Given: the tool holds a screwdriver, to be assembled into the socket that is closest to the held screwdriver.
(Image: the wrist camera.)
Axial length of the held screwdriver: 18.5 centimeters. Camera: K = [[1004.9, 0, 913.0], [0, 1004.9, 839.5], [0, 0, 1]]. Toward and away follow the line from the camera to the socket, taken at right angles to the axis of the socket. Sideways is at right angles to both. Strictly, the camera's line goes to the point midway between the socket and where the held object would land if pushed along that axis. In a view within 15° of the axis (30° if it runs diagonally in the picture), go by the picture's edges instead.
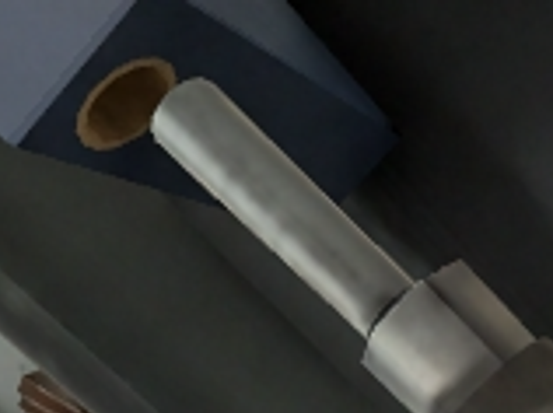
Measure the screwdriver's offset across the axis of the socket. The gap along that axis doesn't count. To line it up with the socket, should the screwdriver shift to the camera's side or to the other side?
the other side
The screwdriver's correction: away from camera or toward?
Away from the camera.
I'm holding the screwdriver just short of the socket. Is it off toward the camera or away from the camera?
It's off toward the camera.
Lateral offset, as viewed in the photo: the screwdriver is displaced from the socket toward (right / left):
Right
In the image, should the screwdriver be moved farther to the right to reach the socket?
No
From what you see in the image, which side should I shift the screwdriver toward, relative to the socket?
The left
